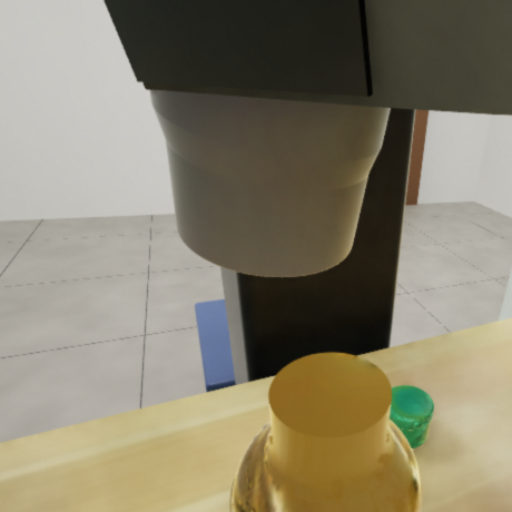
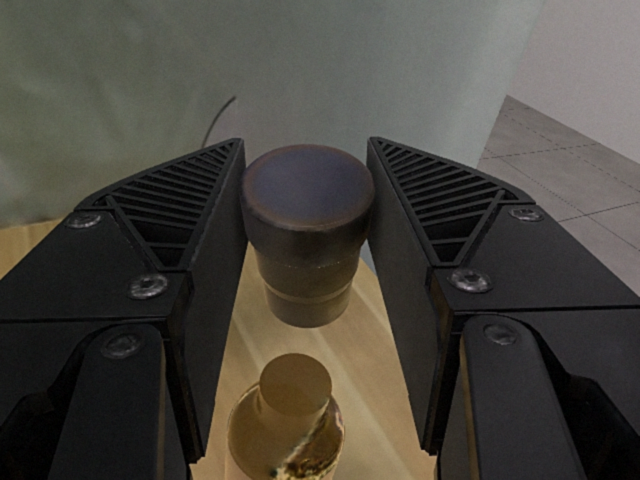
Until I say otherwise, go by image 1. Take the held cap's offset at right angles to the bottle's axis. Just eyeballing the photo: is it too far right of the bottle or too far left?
It's too far left.

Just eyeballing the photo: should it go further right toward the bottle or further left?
It should go further right.

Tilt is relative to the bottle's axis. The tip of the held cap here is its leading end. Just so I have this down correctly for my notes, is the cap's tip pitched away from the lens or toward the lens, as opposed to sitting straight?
Away

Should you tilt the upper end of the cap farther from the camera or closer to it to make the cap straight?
farther

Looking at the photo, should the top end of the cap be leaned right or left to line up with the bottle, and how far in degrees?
Left, 7°
